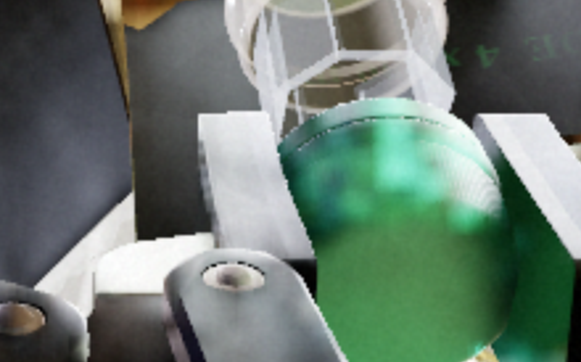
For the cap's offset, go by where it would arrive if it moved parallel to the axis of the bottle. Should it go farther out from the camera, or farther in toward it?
Farther in toward the camera, 5.3 mm.
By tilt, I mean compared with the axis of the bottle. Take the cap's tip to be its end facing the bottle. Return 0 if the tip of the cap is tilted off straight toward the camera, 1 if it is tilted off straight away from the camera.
1
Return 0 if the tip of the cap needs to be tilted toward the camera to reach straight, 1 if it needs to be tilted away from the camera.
0
